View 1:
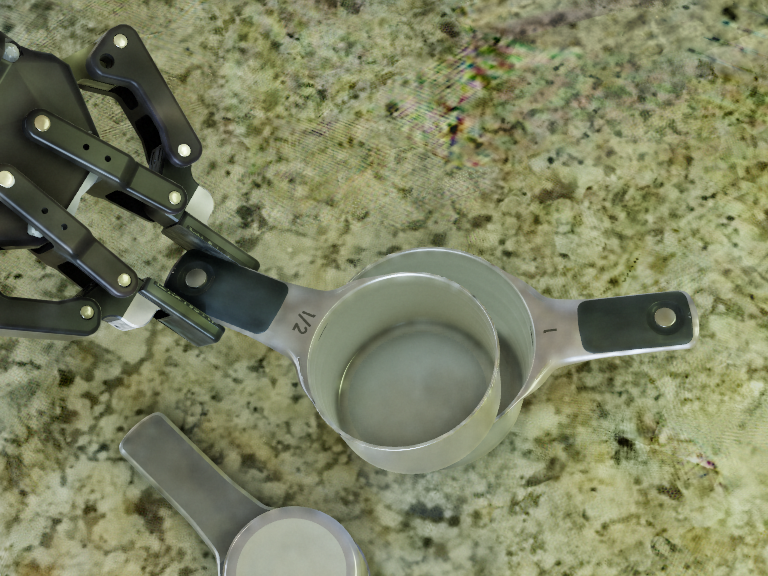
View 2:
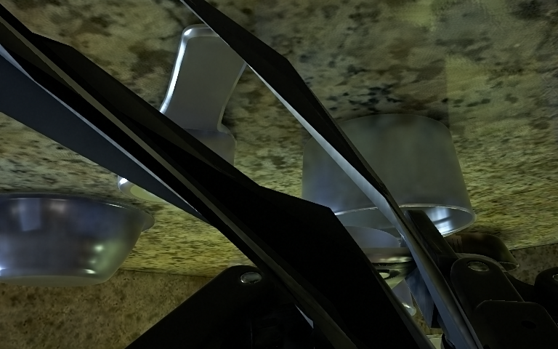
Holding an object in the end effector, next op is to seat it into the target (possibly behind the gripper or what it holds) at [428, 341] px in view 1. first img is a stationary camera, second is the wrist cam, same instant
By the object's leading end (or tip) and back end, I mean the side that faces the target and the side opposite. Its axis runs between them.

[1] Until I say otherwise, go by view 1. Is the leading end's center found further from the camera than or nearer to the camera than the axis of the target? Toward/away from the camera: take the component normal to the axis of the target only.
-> nearer

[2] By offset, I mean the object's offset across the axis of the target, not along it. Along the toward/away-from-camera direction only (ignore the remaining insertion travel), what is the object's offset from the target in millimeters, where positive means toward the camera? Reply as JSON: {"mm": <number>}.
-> {"mm": 25.4}

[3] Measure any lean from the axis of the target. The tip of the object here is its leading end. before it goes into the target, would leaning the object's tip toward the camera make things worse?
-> yes

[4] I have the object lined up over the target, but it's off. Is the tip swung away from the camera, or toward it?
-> Toward the camera.

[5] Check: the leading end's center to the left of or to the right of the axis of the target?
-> left

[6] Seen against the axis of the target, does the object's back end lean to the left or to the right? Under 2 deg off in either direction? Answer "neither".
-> left

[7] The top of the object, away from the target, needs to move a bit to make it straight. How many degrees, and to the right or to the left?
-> 7° to the right
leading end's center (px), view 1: (417, 396)
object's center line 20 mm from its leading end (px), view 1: (408, 374)
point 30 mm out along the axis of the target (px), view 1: (425, 308)
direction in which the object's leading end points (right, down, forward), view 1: [0.19, 0.47, 0.86]
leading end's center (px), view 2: (333, 246)
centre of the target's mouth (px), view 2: (384, 229)
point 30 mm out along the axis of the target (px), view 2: (391, 290)
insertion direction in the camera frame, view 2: [-0.04, -0.94, 0.33]
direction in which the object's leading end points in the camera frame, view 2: [-0.01, -0.90, 0.44]
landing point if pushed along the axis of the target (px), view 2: (332, 234)
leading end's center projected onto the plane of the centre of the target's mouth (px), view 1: (418, 402)

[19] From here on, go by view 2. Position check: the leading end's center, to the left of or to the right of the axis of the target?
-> left

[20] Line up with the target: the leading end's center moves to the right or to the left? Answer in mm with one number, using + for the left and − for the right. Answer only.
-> -26.3
